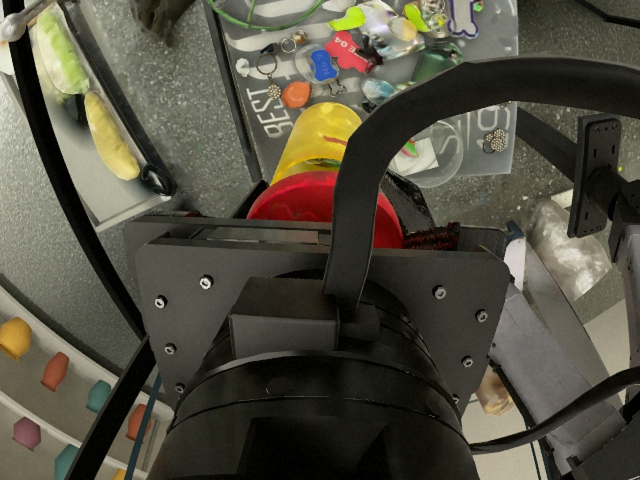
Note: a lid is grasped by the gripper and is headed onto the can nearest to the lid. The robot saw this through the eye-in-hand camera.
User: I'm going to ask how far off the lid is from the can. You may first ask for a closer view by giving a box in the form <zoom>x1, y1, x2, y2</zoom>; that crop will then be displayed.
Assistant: <zoom>220, 10, 540, 330</zoom>
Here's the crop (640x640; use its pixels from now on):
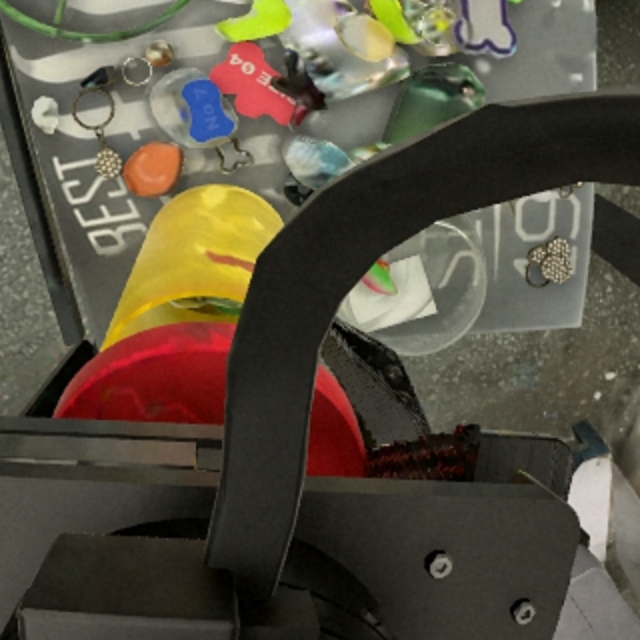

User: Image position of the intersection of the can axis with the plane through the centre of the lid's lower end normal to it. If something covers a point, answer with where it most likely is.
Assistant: x=198, y=501

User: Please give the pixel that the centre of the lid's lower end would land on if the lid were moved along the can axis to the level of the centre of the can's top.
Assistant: x=209, y=364

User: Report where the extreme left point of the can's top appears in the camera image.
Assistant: x=91, y=390

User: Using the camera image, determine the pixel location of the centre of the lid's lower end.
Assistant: x=204, y=465

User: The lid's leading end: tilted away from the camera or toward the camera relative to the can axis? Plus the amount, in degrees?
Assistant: 0°

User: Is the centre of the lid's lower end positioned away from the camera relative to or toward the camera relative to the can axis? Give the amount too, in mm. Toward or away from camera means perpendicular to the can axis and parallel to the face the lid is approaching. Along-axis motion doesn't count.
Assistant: 13.3 mm toward

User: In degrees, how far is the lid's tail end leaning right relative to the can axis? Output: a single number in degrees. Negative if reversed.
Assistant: 1
